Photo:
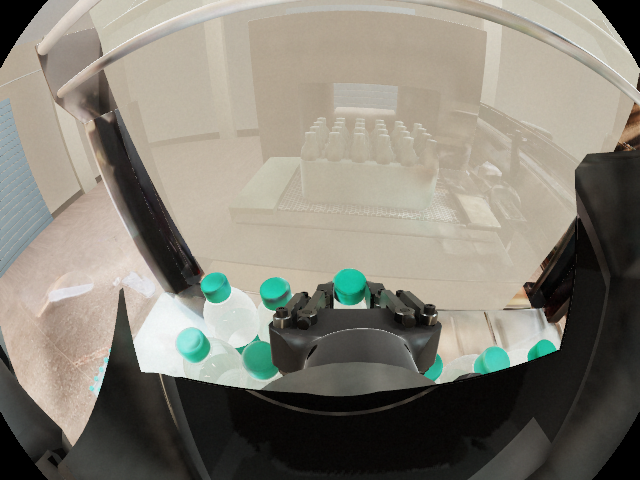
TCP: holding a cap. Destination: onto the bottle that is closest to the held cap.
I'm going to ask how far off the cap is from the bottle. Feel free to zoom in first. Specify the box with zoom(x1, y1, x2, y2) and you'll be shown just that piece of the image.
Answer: zoom(300, 240, 400, 340)
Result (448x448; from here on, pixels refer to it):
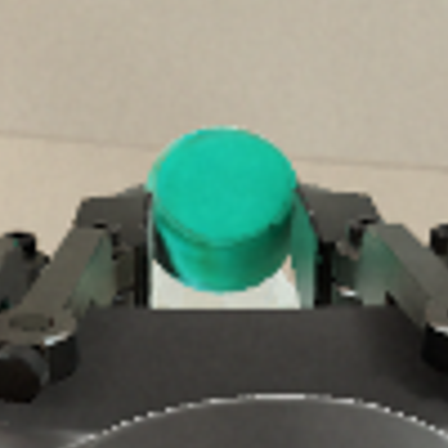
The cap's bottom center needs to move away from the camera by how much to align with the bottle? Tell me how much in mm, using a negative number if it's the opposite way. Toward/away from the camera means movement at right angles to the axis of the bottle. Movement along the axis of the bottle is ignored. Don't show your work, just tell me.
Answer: -2
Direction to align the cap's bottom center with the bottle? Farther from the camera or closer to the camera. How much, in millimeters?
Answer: Closer, 2 mm
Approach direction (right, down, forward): [0.03, 0.77, 0.64]
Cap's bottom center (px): (220, 231)
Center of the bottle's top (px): (221, 248)
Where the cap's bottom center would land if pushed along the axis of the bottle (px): (219, 239)
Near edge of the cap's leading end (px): (214, 295)
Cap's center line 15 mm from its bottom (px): (222, 190)
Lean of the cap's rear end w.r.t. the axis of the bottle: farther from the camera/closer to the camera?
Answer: Closer
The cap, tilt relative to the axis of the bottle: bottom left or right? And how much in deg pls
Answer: Right, 1 degree
